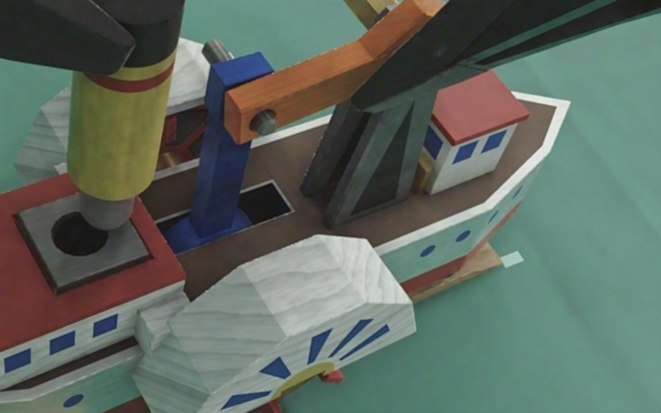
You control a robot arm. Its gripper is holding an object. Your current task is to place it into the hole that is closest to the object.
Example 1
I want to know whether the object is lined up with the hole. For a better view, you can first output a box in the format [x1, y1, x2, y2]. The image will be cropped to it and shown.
[0, 20, 280, 300]
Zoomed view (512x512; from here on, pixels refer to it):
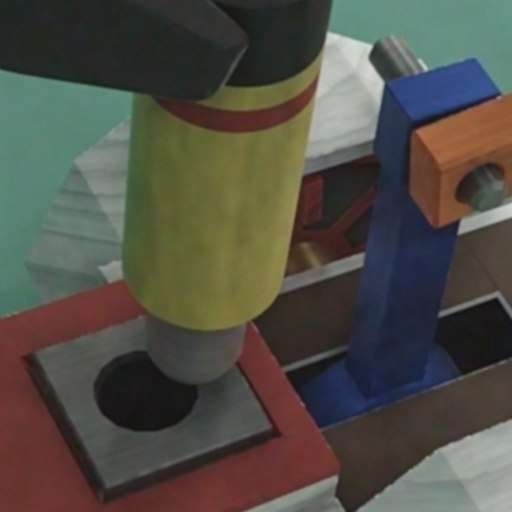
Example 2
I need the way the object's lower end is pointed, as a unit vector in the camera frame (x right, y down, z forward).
[-0.24, 0.57, 0.79]
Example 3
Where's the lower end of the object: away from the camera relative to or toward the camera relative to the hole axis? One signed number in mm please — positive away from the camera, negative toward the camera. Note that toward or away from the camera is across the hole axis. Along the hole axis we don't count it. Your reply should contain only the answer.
5
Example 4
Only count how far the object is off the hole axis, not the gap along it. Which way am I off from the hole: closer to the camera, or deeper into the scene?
Deeper into the scene.
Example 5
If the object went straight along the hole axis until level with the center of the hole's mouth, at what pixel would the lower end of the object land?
x=191, y=362
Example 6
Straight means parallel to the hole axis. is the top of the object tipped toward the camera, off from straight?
yes
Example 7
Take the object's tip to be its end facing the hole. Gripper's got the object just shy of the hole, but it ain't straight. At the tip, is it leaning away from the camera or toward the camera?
Away
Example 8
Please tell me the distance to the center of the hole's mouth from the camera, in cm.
29.0 cm
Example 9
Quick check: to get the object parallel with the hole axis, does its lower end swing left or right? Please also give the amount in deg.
Right, 2°
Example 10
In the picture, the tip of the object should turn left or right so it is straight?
right
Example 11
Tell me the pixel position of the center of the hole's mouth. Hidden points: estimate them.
x=146, y=390
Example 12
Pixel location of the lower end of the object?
x=192, y=351
